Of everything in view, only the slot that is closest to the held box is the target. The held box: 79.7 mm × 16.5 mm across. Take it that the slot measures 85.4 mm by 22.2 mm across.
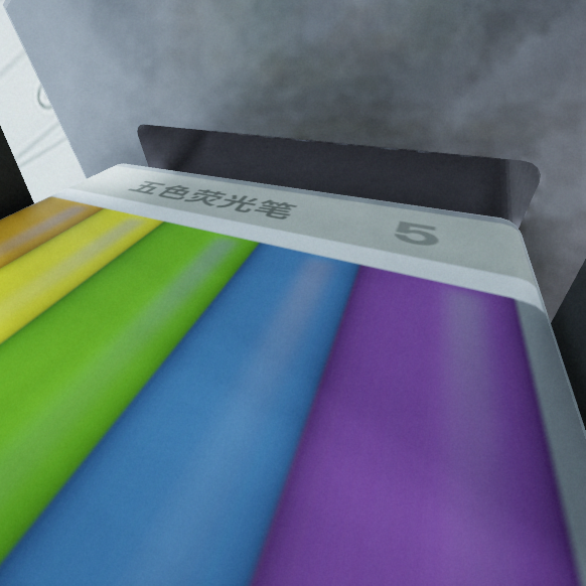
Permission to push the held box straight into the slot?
Not yet. Swing the held box's tail end 7 degrees to the right and 16 degrees further from the camera, pivoting on its leading end. Then slide it straight in.

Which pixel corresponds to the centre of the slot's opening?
(293, 179)

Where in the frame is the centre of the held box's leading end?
(272, 217)

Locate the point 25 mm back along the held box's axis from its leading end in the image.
(216, 282)

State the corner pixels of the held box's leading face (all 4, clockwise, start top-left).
(121, 161), (519, 217), (494, 299), (129, 217)

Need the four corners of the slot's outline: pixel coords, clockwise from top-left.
(133, 123), (548, 163), (507, 253), (155, 187)

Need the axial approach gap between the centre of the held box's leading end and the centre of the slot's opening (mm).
14.0 mm

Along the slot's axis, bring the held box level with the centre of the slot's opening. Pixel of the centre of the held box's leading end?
(292, 176)
